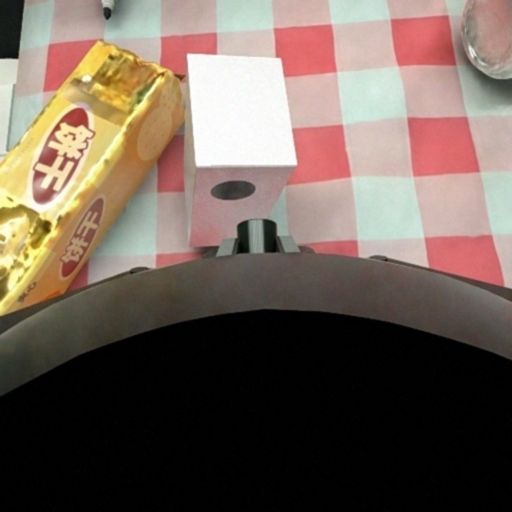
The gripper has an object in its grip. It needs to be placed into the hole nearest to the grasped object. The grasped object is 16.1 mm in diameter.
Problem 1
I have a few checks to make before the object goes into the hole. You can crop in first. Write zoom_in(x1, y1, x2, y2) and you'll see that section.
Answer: zoom_in(180, 120, 310, 250)
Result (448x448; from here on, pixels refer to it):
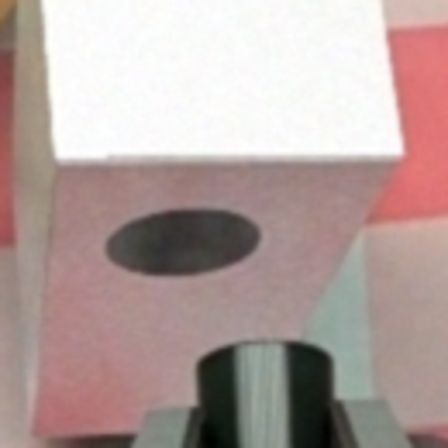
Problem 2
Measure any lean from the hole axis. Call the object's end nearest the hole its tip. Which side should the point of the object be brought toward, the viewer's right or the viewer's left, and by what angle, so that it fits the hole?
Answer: The viewer's left, 4°
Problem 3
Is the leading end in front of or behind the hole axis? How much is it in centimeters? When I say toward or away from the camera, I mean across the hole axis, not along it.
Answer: In front, 0.37 cm
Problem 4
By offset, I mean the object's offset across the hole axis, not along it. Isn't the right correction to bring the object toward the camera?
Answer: No
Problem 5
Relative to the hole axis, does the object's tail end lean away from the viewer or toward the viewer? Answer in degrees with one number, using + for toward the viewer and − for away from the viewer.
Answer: 0
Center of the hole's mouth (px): (183, 244)
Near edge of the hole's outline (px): (177, 209)
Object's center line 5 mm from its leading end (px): (266, 404)
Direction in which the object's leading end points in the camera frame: [-0.05, -0.96, 0.27]
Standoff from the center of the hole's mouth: 1.77 cm
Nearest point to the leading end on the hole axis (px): (197, 381)
